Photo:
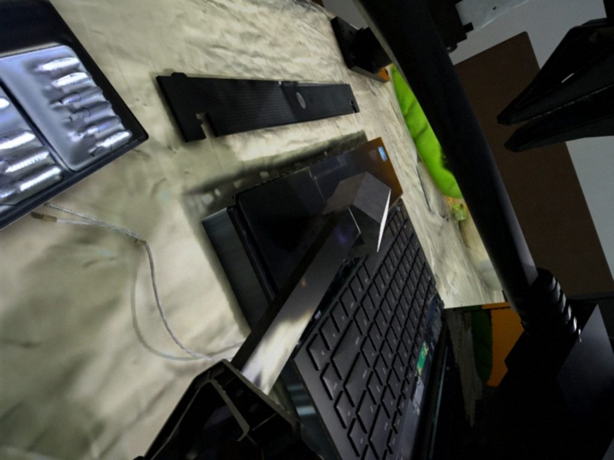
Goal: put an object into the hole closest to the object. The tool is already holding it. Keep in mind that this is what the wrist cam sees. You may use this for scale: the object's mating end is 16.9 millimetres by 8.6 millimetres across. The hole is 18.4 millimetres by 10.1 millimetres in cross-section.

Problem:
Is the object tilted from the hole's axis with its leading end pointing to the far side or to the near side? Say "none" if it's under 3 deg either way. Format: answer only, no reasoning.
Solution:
near side
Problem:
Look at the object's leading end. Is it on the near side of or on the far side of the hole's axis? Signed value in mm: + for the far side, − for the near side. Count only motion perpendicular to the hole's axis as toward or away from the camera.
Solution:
-11.7
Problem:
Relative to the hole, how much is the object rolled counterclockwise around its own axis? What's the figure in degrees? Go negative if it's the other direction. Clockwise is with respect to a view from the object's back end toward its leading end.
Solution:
-1
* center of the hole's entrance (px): [350, 233]
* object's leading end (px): [348, 221]
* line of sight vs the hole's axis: 33 deg
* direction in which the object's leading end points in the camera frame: [0.42, -0.58, 0.70]
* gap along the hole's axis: 7.5 mm
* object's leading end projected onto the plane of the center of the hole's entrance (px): [351, 214]
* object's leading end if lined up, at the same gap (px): [347, 240]
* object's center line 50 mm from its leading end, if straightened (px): [325, 277]
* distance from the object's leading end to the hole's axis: 12.2 mm
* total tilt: 11 deg
